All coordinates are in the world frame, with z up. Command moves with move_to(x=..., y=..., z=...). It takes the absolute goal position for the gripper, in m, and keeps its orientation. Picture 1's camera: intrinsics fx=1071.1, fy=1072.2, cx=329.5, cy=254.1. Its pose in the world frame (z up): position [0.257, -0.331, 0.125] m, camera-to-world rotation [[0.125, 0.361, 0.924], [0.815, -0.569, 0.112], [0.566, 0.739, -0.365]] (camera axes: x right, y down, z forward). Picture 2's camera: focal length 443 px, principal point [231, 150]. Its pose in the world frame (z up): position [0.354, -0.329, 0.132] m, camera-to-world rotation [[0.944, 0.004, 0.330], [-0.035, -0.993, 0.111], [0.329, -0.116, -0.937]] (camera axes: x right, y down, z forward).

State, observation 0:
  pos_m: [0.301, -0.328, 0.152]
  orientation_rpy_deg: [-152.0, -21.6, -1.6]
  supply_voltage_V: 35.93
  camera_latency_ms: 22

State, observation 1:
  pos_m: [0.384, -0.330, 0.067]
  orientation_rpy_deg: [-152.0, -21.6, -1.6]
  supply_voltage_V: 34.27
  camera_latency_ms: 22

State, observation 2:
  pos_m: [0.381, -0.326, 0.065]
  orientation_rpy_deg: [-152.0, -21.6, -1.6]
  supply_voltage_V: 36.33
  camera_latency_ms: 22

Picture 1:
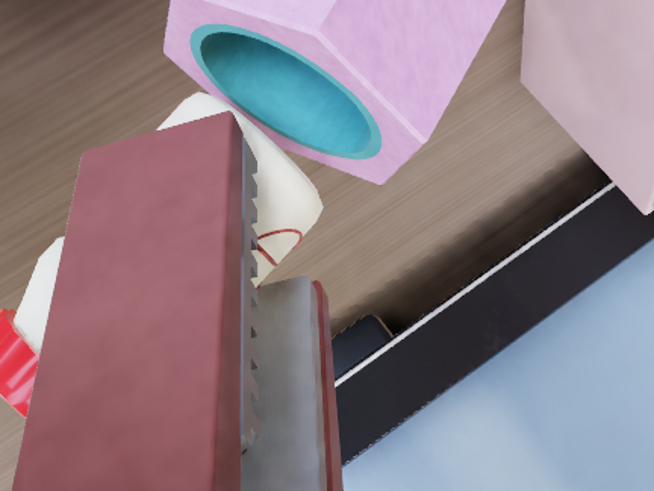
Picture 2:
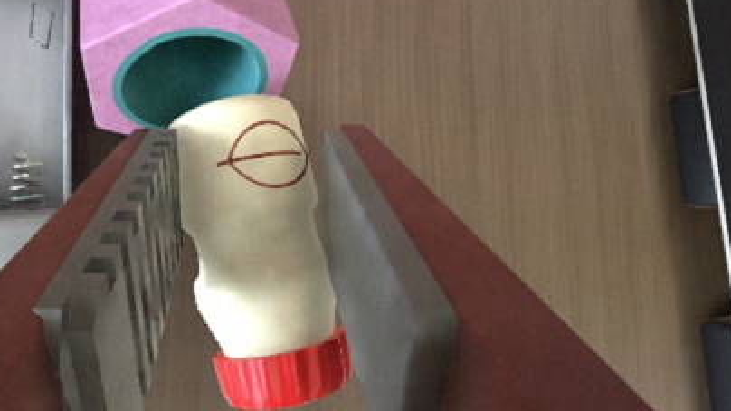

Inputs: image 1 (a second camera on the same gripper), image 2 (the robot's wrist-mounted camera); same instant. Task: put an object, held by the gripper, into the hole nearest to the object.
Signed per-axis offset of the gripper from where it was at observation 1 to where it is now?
[-0.003, 0.004, -0.002]
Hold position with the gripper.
move_to(x=0.381, y=-0.326, z=0.065)
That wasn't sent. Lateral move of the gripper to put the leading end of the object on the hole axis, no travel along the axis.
move_to(x=0.375, y=-0.325, z=0.066)
